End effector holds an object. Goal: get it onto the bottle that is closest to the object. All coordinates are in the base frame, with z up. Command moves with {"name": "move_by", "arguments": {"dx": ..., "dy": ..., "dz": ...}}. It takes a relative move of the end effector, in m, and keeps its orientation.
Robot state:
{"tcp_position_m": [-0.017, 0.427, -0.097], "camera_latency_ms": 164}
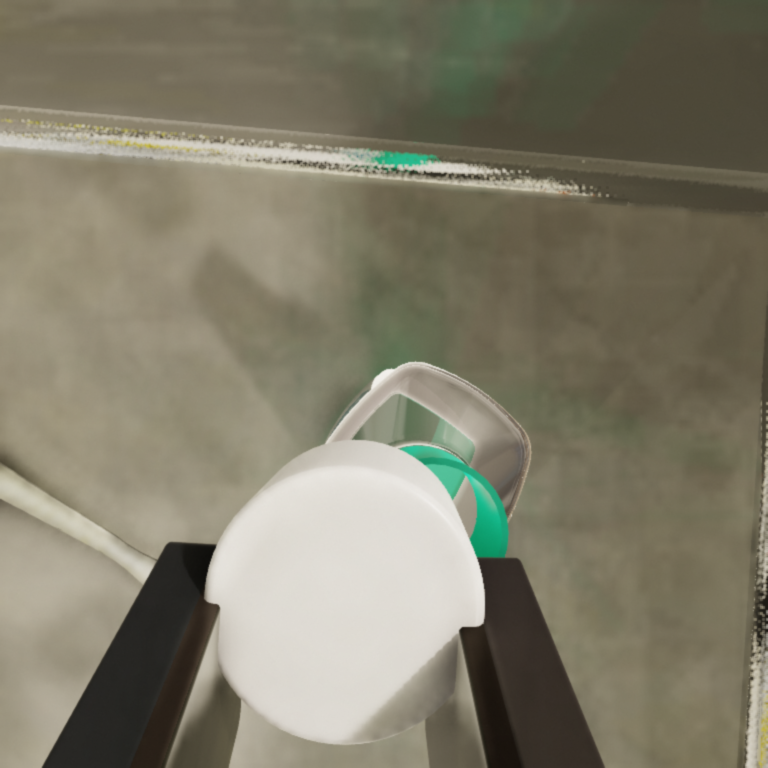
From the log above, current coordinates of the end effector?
[-0.017, 0.427, -0.097]
